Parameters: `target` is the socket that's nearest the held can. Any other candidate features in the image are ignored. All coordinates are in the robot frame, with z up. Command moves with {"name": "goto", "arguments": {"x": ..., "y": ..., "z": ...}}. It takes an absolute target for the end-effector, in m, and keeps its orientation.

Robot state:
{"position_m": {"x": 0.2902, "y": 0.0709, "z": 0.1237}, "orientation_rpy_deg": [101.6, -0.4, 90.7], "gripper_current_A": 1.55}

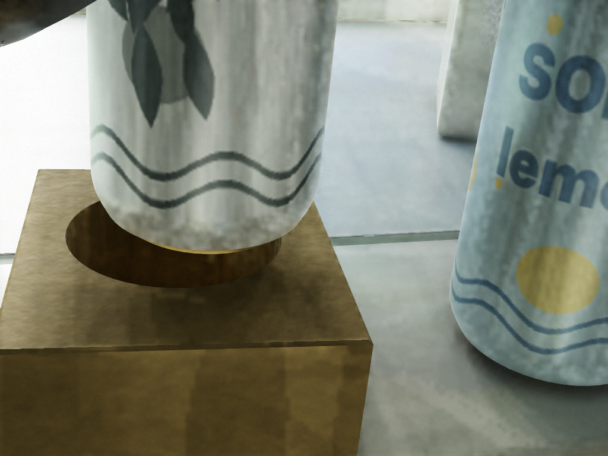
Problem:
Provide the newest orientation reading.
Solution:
[101.6, -0.4, 90.7]
